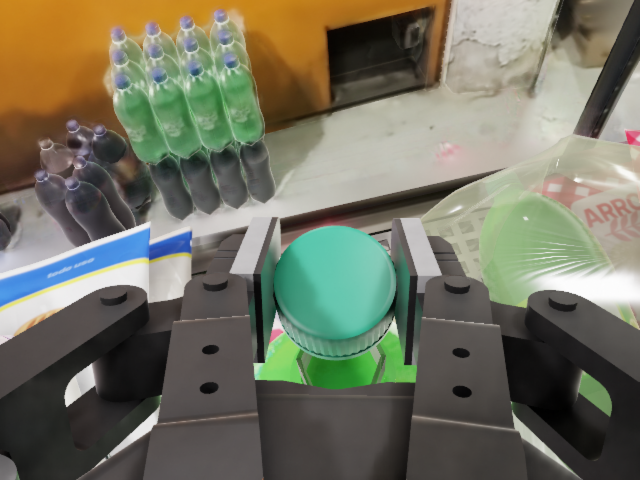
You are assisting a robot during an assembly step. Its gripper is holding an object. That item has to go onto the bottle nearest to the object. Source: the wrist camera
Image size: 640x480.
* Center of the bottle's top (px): (341,356)
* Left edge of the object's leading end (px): (277,307)
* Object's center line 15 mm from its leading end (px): (334,281)
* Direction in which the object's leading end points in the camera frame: [0.05, 0.44, 0.90]
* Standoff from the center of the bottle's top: 21.2 mm
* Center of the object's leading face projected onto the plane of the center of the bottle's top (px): (339,334)
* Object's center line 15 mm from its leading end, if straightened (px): (333,274)

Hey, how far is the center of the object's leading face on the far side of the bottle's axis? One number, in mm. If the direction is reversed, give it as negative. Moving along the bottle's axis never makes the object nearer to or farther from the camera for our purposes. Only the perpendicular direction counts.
+7.1

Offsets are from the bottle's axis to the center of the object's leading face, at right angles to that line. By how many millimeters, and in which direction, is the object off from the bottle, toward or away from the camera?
7.1 mm away from the camera

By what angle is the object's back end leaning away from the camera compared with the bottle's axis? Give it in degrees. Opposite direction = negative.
-6.4

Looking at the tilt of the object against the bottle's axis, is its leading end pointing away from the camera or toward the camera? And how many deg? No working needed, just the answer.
Away, 6.4°
